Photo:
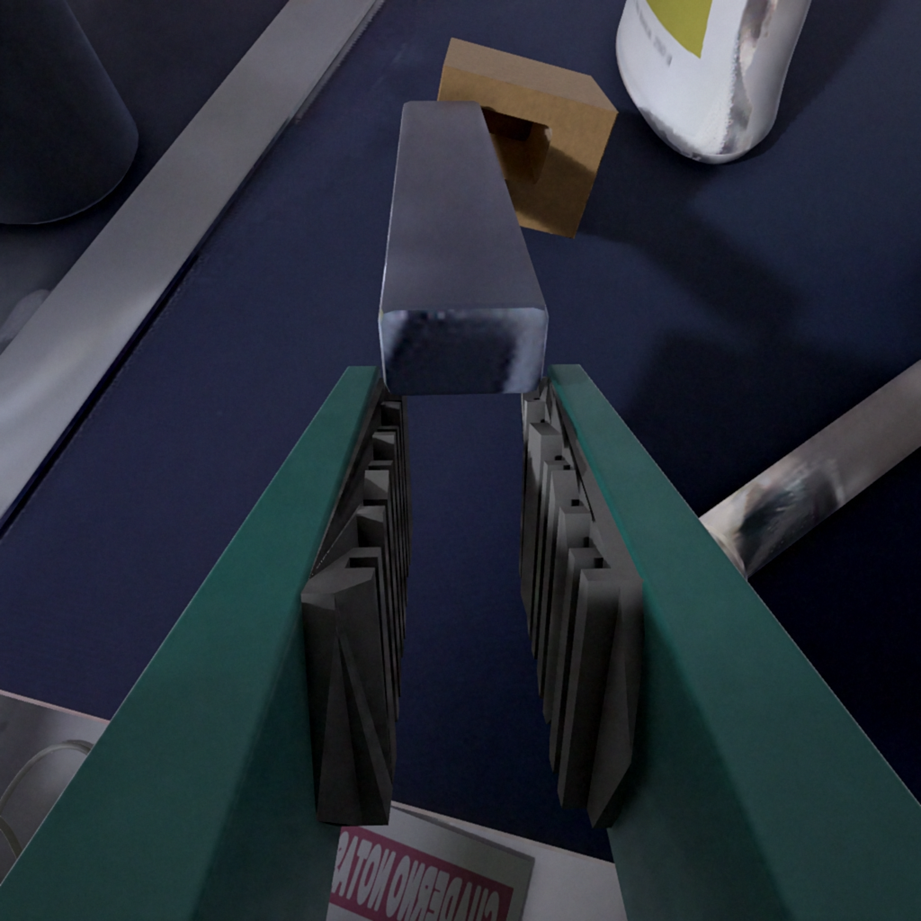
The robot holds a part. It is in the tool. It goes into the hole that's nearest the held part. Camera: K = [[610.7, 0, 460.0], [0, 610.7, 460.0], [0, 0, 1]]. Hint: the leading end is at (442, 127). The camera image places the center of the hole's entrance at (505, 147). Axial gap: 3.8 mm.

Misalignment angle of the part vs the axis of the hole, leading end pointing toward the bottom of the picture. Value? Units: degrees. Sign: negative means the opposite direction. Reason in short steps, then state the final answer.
Leading end at (442, 127)
50 mm back along its center line: (450, 209)
If it were straight, that would be at (425, 209)
The difference has a component of 0.5 px toward the top of the picture
At about 6.97 px/mm, that's 0.5 / 6.97 = 0.1 mm
Its tail end leans asin(0.1 / 50) = 0° that way
So: 0

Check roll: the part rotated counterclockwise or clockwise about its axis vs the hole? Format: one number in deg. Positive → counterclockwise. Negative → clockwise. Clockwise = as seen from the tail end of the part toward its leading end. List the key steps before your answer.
Across its leading end, its midline runs from (403, 127) to (480, 126)
Matched to the hole, that would run from (404, 118) to (479, 136)
So it's rolled about 13° counterclockwise
So: +13

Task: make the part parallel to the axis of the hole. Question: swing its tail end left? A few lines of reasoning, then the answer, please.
Leading end at (442, 127)
50 mm back along its center line: (450, 209)
If it were straight, that would be at (425, 209)
The difference has a component of 24.6 px right
At about 6.79 px/mm, that's 24.6 / 6.79 = 3.6 mm
Its tail end leans asin(3.6 / 50) = 4° that way, so its leading end points left
So: yes

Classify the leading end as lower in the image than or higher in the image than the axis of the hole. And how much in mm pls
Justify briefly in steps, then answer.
Leading end at (442, 127), hole at (505, 147)
Gap along the axis ≈ 3.8 mm
Pushed straight in, it lands at (442, 122)
Its miss has a component of 24.1 px toward the top of the picture
Scale that way ≈ 5.12 px/mm
Offset = 24.1 / 5.12 = 4.7 mm
So: higher, 4.7 mm

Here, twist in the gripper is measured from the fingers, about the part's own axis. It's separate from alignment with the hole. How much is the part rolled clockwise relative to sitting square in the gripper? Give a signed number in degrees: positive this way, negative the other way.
0

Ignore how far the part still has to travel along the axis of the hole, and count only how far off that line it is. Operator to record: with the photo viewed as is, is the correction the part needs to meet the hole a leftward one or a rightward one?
Rightward

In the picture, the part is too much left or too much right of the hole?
Too much left

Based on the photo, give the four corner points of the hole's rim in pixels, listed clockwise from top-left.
(470, 104), (554, 127), (537, 187), (457, 167)

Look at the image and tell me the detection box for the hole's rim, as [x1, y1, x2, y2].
[457, 104, 554, 187]

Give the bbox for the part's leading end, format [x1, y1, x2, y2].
[402, 99, 480, 153]

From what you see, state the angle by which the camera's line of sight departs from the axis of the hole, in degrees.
14 degrees

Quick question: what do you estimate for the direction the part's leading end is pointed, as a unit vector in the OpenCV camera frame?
[-0.05, -0.65, 0.76]
